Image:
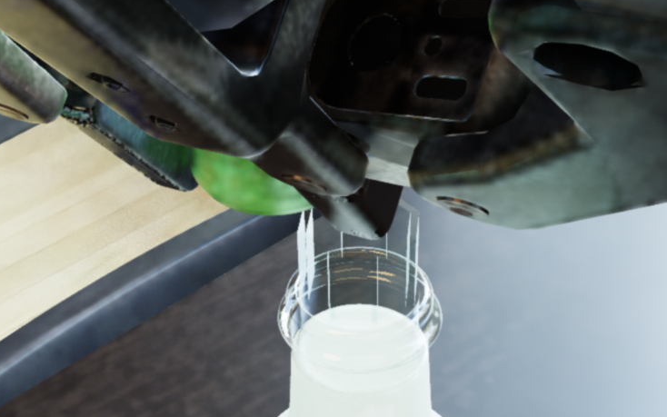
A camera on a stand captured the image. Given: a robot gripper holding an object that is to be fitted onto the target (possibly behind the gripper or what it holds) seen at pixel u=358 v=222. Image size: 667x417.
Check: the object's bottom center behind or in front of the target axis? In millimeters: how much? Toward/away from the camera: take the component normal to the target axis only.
10 mm in front
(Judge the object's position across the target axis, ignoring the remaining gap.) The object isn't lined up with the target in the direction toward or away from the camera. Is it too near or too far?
Too near
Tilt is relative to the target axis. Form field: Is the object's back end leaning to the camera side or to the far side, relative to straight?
The back end leans 9° to the camera side.
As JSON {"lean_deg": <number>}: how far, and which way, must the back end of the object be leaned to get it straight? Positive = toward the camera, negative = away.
{"lean_deg": -9}
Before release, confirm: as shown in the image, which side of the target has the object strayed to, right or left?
Left
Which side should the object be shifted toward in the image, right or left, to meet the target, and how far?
Right, 12 mm
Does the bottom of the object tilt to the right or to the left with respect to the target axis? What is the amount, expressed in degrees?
1 degree right
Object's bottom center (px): x=276, y=157
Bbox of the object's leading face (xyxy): [190, 102, 364, 218]
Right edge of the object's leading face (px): x=364, y=153
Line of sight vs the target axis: 54 degrees
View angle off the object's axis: 49 degrees
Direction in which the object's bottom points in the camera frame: [0.09, 0.69, 0.71]
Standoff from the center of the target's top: 19 mm
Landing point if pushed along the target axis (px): x=282, y=262
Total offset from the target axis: 16 mm
